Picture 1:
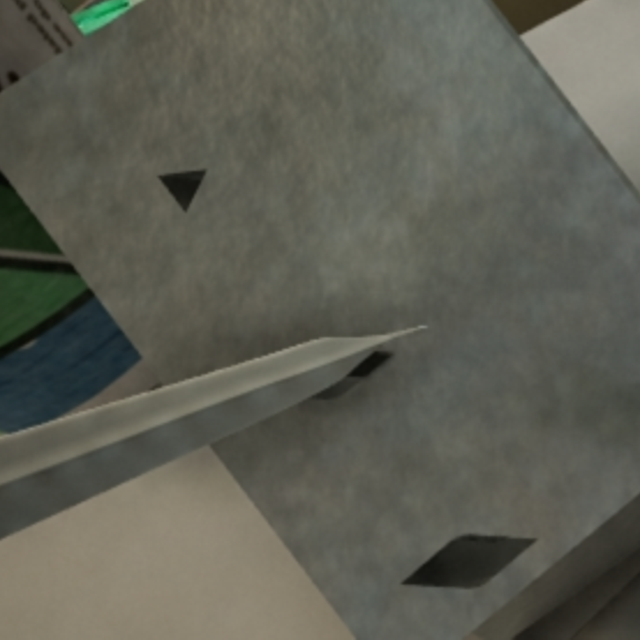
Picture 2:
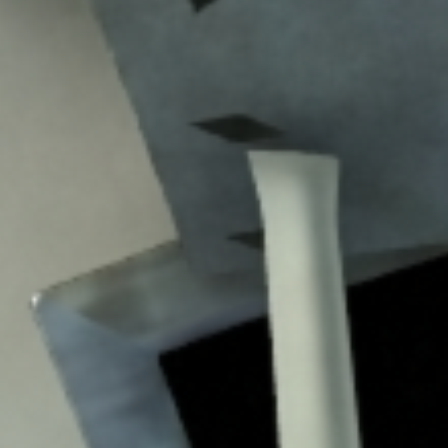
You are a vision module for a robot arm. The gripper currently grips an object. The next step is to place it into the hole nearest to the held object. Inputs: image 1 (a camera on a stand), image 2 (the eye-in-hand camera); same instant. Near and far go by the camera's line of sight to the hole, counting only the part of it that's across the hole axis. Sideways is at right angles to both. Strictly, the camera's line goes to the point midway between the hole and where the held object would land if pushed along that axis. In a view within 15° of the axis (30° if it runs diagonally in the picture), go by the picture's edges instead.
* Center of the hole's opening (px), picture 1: [325, 373]
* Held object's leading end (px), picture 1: [363, 346]
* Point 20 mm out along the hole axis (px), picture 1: [200, 425]
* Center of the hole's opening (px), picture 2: [239, 128]
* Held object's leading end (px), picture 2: [293, 153]
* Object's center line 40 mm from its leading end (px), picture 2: [315, 374]
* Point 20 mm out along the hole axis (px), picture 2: [248, 229]
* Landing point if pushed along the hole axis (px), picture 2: [290, 125]
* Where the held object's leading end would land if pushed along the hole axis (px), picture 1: [386, 337]
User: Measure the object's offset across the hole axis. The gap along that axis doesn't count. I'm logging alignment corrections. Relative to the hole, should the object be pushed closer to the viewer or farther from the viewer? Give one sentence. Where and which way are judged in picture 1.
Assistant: It should be pushed farther from the viewer.
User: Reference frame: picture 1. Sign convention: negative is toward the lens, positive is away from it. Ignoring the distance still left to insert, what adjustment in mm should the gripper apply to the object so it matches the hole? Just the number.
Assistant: 7.1
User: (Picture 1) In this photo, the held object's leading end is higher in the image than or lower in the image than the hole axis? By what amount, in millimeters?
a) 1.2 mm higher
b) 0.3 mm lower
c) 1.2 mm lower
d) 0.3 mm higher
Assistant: a
